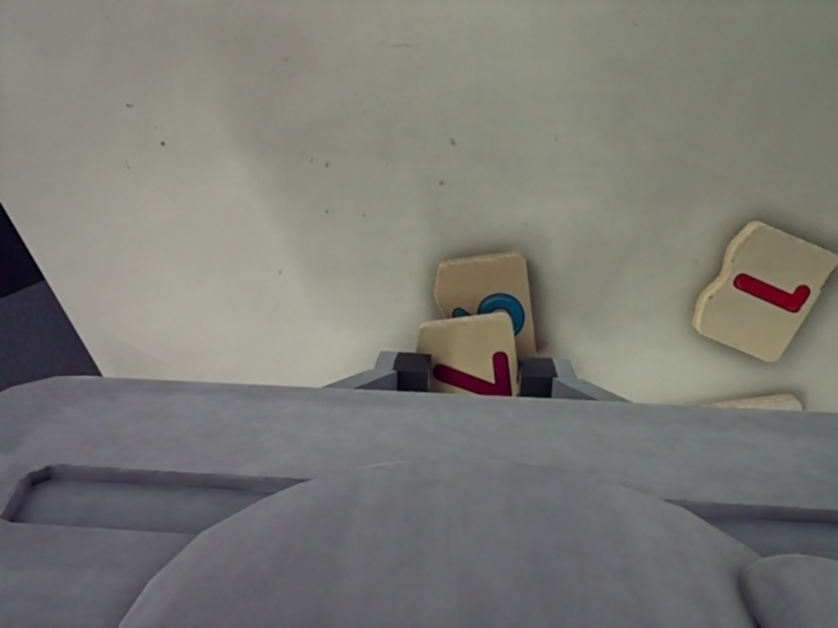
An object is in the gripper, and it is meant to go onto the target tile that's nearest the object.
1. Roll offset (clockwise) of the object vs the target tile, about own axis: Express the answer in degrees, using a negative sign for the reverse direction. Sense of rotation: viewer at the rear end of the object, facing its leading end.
0

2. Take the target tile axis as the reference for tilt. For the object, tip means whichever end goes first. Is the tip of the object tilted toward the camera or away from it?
away

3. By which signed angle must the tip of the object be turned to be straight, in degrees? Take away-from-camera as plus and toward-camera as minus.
-6°

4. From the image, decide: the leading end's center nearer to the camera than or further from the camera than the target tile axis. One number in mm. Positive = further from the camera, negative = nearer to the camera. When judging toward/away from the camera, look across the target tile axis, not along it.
13.4

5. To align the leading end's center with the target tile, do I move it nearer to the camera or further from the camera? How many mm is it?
nearer, 13.4 mm

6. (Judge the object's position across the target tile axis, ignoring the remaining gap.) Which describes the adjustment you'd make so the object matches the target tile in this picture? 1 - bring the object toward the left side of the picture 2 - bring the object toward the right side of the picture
2

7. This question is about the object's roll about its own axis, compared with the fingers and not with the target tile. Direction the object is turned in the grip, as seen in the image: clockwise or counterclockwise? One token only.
counterclockwise

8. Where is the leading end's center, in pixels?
(468, 376)

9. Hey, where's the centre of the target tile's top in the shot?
(485, 317)

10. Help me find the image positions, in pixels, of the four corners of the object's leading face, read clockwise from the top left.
(411, 323), (510, 310), (525, 429), (429, 439)

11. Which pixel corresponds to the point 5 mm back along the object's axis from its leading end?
(468, 382)

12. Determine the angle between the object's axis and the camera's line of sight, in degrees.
17 degrees

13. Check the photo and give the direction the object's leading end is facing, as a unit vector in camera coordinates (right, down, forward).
[0.08, -0.20, 0.98]

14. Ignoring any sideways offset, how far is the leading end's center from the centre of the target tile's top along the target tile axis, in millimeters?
14.9 mm

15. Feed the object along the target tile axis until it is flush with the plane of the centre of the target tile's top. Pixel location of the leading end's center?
(470, 357)

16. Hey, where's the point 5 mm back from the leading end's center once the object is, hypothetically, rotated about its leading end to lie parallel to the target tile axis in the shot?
(468, 384)
